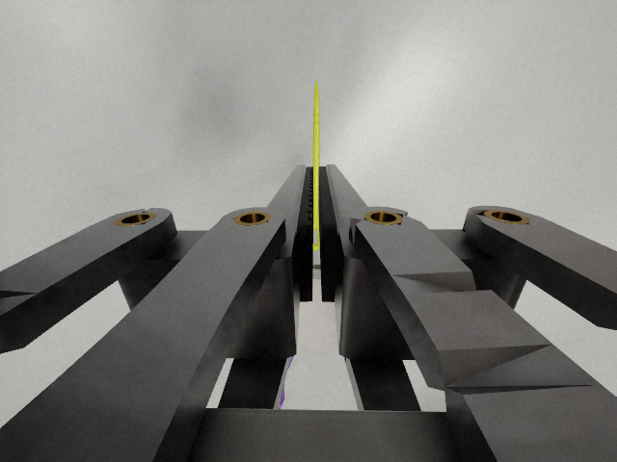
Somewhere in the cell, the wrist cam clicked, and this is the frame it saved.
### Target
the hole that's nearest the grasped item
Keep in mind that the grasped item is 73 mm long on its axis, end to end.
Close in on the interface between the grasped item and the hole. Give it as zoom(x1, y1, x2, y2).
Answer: zoom(260, 190, 370, 300)
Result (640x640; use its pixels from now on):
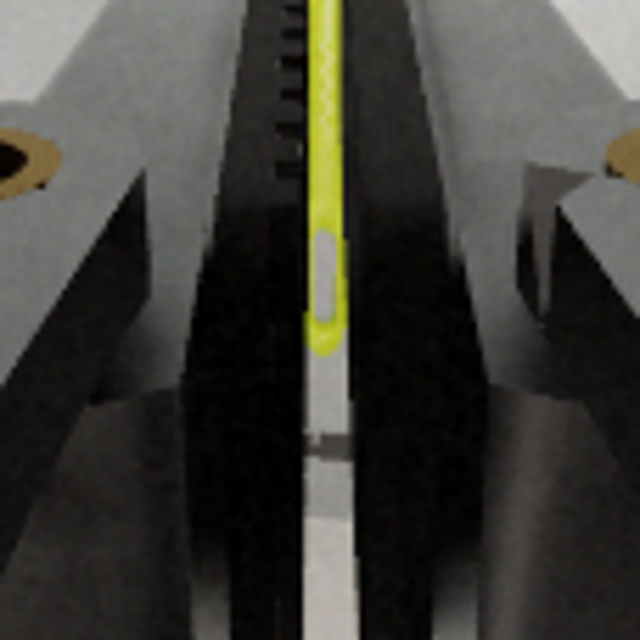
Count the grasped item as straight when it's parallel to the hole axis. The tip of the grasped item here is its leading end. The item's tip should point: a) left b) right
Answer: a
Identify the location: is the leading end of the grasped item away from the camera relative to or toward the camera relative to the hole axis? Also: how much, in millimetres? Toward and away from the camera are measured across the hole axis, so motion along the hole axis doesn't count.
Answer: away, 3.8 mm
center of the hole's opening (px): (336,446)
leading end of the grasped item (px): (323,354)
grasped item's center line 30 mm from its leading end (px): (324,14)
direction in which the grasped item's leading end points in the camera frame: [0.01, 0.91, 0.42]
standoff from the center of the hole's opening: 6.6 mm
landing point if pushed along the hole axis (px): (315,420)
